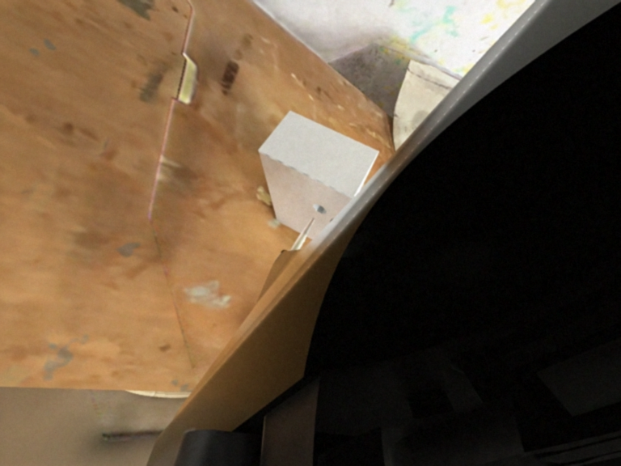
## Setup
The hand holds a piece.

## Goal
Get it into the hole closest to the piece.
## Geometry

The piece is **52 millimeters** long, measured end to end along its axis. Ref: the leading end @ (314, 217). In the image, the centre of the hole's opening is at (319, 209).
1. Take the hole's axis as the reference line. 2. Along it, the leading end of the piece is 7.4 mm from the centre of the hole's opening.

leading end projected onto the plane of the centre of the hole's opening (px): (319, 207)
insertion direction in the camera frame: [0.48, -0.82, 0.31]
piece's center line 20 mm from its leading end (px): (297, 245)
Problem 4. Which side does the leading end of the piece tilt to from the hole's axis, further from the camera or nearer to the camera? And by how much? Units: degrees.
further, 3°
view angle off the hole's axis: 65°
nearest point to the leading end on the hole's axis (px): (313, 218)
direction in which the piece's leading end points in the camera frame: [0.47, -0.81, 0.36]
